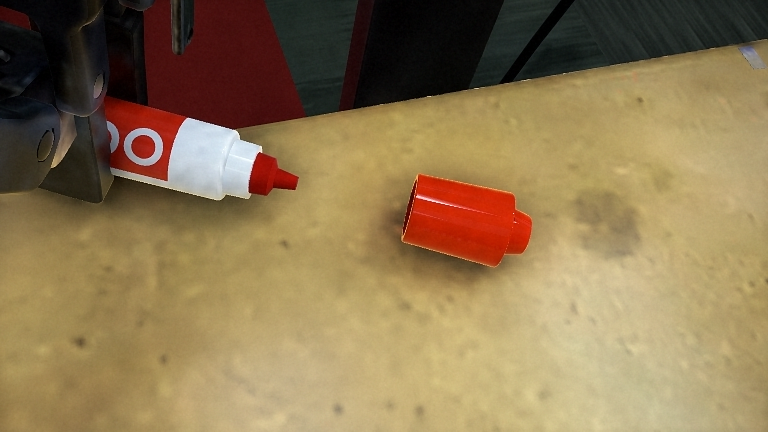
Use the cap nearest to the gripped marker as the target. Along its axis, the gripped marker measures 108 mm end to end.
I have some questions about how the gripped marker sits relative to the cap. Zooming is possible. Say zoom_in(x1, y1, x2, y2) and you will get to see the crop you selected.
zoom_in(170, 40, 490, 360)
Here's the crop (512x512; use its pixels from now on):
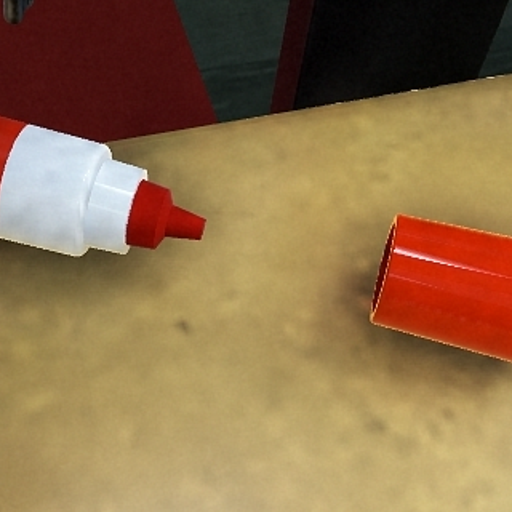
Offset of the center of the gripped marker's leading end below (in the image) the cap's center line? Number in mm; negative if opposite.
0.7
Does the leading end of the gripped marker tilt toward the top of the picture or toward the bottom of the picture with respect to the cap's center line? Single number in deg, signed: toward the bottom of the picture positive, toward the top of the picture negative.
1
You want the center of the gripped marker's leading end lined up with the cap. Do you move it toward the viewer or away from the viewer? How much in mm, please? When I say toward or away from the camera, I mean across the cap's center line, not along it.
Hard to tell from this view: somewhere between 3.0 mm toward and 11.0 mm away. A closer look or another angle would help.
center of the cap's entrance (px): (383, 268)
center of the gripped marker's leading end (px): (203, 229)
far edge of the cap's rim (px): (380, 267)
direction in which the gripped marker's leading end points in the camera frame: [0.97, 0.25, 0.04]
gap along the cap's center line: 26.7 mm
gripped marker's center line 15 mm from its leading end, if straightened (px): (100, 204)
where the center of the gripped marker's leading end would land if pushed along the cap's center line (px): (383, 273)
